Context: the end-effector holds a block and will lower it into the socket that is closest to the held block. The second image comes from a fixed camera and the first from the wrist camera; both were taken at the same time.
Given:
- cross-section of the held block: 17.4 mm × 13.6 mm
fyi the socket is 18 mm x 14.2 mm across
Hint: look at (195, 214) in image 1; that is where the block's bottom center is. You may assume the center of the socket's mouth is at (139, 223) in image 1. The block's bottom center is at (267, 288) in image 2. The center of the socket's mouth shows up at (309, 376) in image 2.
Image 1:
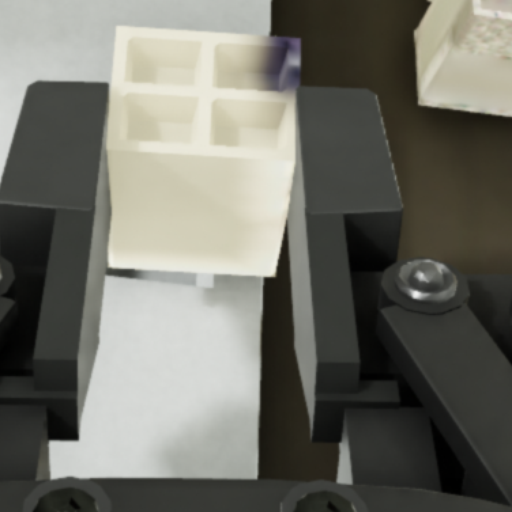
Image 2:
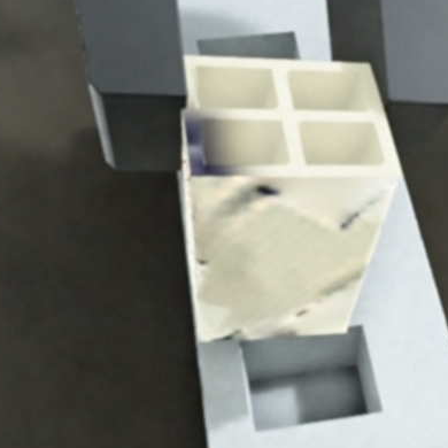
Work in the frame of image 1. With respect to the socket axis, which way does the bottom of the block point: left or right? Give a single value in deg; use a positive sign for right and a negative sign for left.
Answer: 8
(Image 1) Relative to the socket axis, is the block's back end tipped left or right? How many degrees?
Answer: 8 degrees left
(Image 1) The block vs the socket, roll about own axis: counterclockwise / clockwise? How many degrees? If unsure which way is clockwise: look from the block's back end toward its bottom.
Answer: 0 degrees
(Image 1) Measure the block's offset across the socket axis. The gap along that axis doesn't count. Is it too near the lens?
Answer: Yes
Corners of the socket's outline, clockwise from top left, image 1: (67, 160), (218, 180), (213, 288), (55, 269)
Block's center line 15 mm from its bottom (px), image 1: (201, 142)
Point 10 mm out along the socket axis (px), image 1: (153, 183)
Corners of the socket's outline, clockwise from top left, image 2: (238, 341), (362, 324), (383, 412), (251, 432)
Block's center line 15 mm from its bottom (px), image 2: (278, 195)
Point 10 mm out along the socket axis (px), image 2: (309, 338)
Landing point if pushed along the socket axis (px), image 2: (274, 347)
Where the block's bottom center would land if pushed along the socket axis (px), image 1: (172, 269)
